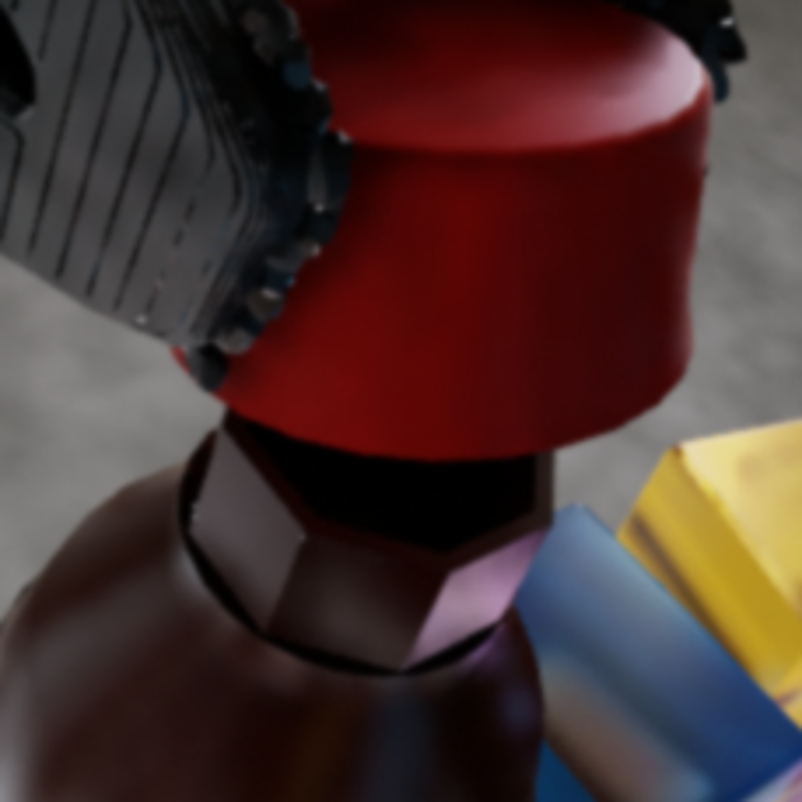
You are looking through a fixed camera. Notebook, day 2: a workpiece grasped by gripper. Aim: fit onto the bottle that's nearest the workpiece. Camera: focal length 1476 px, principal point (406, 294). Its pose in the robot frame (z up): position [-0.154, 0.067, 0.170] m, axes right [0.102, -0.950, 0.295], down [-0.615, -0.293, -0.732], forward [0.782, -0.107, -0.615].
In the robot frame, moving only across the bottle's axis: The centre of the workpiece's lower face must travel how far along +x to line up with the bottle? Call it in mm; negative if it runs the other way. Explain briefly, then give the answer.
Move right ≈ 1.4 mm, along [-0.17, -0.99, 0.00]
Move farther from the camera ≈ 6.7 mm, along [0.99, -0.17, 0.00]
x: 1.4 × -0.17 + 6.7 × 0.99 = 6.4 mm
Answer: +6.4

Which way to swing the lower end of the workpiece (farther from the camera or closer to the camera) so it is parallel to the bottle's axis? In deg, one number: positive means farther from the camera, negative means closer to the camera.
+7

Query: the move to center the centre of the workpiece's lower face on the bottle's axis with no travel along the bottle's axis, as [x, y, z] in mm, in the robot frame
[6.3, -2.5, 0.0]

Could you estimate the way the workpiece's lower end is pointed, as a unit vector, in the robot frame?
[-0.17, -0.27, -0.95]

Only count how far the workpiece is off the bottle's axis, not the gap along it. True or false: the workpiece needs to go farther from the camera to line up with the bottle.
True

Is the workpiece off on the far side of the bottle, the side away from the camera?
No

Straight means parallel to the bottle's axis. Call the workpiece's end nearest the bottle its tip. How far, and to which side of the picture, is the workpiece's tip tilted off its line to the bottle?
17° to the right
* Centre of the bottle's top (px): (400, 428)
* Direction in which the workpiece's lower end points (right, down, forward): [-0.04, 0.88, 0.48]
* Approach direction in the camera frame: [-0.30, 0.73, 0.61]
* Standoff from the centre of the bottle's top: 15.9 mm
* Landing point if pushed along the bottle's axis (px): (354, 484)
